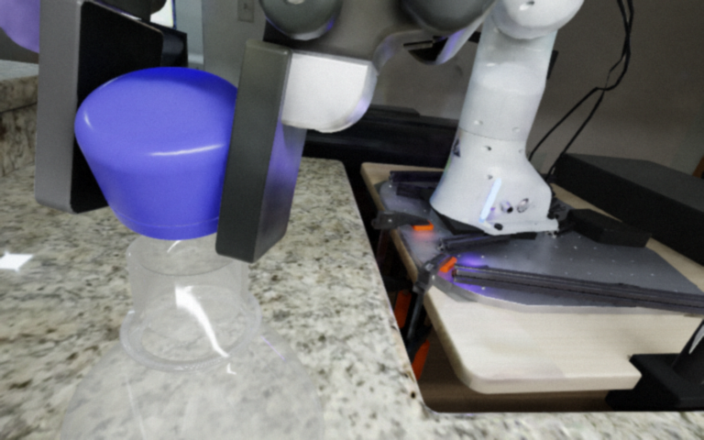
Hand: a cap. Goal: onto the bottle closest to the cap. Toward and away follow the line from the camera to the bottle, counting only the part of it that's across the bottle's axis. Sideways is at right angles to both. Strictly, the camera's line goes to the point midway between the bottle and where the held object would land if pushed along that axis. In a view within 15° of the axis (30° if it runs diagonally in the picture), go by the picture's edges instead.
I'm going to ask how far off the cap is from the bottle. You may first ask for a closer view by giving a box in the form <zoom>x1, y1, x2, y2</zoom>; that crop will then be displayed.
<zoom>20, 30, 330, 340</zoom>
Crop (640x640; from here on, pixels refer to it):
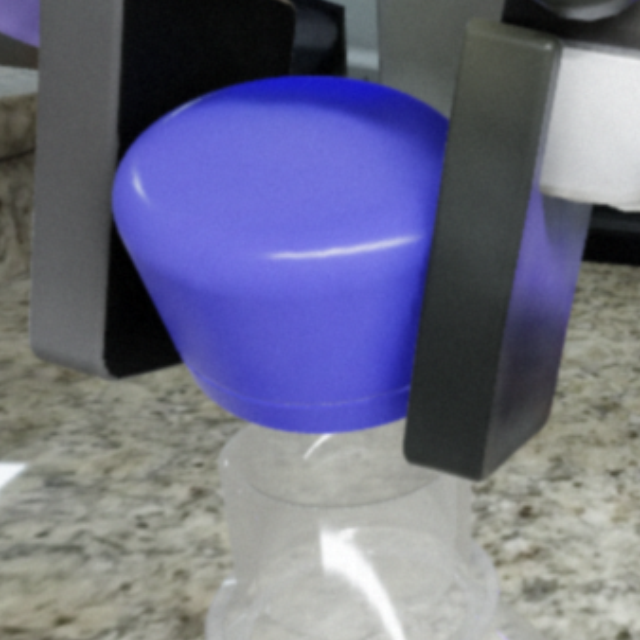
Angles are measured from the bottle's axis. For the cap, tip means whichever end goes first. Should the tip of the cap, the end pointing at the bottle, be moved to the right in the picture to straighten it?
No
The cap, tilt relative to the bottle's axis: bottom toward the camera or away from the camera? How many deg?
Away, 22.5°
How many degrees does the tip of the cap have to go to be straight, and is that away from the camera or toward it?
22.5°, toward the camera
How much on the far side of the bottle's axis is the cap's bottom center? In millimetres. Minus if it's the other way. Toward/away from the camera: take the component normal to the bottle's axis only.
1.6
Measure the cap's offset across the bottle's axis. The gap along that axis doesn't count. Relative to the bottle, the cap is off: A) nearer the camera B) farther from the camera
B
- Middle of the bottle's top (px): [352, 447]
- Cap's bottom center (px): [350, 318]
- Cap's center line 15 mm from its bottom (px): [313, 198]
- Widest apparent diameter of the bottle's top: 255 px
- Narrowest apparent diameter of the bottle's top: 121 px
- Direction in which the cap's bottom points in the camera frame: [-0.13, 0.63, 0.76]
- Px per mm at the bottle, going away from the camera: 4.7
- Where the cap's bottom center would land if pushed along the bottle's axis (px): [357, 439]
